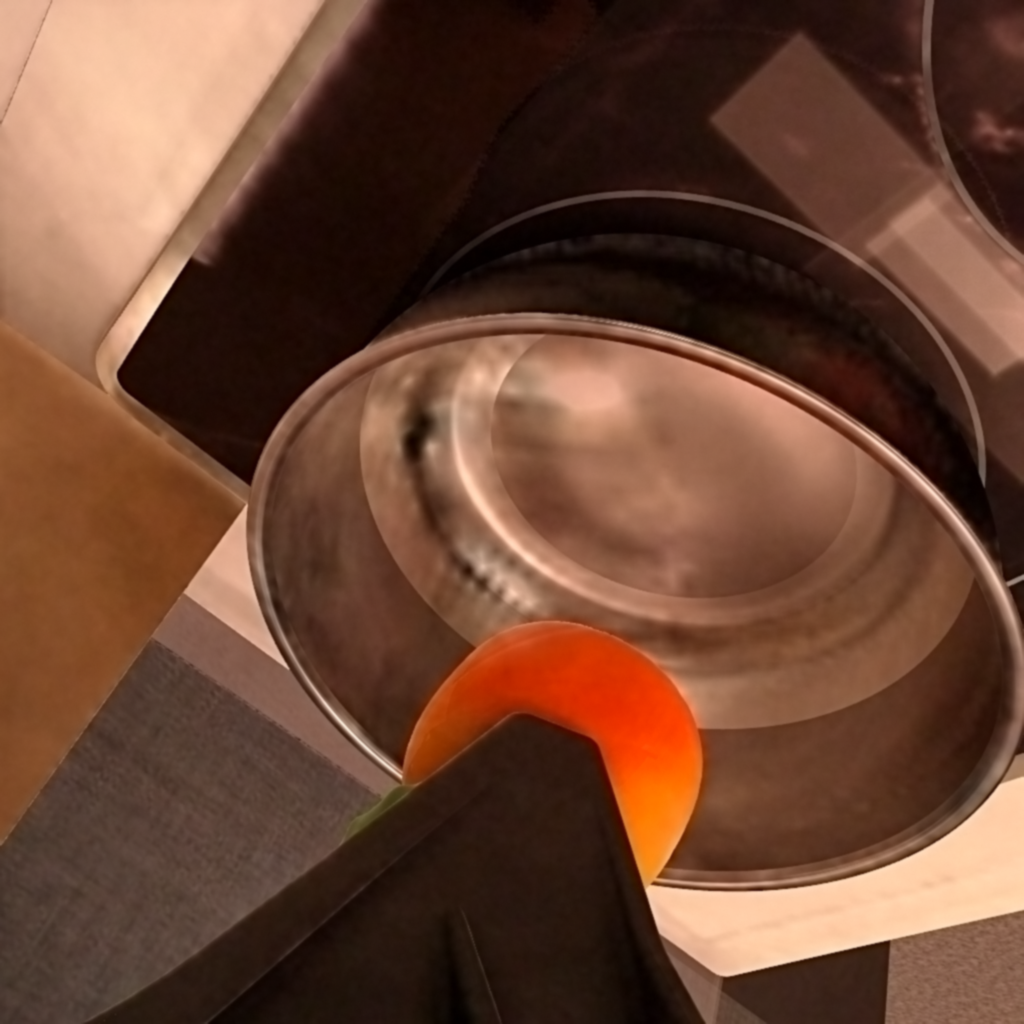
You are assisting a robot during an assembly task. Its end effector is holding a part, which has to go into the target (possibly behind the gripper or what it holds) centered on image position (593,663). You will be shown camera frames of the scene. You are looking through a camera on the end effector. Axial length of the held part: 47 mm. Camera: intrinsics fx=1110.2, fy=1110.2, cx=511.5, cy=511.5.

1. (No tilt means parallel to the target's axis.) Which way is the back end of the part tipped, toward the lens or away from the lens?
Toward the lens
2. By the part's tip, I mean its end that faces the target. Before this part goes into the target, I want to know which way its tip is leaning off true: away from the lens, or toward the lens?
Away from the lens
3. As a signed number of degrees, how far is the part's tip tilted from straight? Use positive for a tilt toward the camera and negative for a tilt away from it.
-19.3°
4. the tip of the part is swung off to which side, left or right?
right
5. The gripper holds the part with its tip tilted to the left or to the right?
The tip is tilted to the right.
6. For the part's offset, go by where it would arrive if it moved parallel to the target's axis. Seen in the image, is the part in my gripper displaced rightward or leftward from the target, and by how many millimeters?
Rightward, 0.9 mm
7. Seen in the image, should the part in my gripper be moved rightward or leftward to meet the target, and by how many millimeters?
Leftward, 0.9 mm
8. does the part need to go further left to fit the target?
yes
